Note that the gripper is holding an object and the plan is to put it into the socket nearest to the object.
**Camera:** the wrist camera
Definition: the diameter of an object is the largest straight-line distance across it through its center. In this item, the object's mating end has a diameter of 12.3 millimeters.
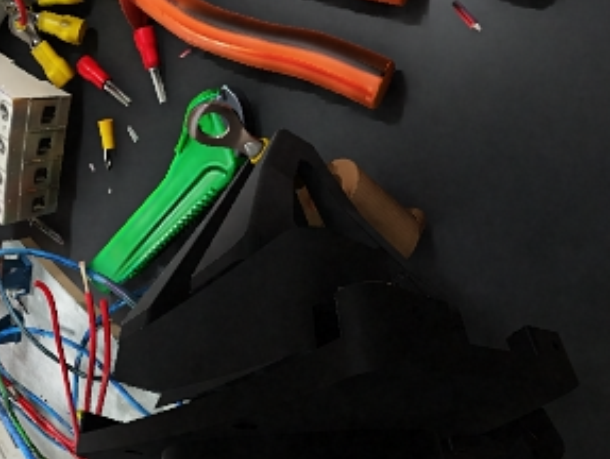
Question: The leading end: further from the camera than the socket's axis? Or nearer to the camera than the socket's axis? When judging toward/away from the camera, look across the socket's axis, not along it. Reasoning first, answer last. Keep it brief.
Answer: Leading end at (302, 174), socket at (324, 192)
Gap along the axis ≈ 9.4 mm
Pushed straight in, it lands at (320, 189)
Its miss has a component of 4.2 px further from the camera
Scale that way ≈ 1.52 px/mm
Offset = 4.2 / 1.52 = 2.8 mm
Final answer: further
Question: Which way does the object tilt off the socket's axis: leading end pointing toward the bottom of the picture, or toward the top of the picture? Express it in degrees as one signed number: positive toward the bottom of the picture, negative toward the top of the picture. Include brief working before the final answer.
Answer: Leading end at (302, 174)
30 mm back along its center line: (229, 134)
If it were straight, that would be at (239, 119)
The difference has a component of 17.1 px toward the bottom of the picture
At about 3.14 px/mm, that's 17.1 / 3.14 = 5.4 mm
Its back end leans asin(5.4 / 30) = 10° that way, so its leading end points toward the top of the picture
Final answer: -10
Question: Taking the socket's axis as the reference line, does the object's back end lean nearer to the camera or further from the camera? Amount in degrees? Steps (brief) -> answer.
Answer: If it were straight, the object would be seen about 61° from end-on
It's seen about 60° from end-on
Its back end leans 61 - 60 = 1° nearer to the camera, so its leading end points further from the camera
Final answer: 1 degree nearer
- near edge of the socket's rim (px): (333, 200)
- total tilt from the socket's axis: 11 degrees
